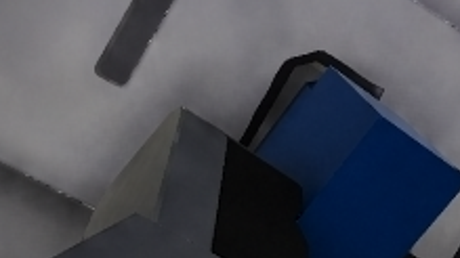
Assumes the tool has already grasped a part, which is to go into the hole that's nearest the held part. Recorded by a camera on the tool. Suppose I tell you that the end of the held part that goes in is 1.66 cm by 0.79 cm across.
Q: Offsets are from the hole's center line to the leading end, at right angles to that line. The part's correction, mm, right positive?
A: 1.2 mm
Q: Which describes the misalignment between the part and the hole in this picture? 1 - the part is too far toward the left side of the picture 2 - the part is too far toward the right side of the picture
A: 1
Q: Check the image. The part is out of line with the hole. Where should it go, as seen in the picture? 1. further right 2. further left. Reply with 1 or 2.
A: 1
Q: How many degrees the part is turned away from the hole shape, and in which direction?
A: 4° clockwise
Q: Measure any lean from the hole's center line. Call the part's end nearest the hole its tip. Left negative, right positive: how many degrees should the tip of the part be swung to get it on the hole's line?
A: 3°
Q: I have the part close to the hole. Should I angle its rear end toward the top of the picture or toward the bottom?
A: Top
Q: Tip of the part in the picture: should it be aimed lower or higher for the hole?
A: lower
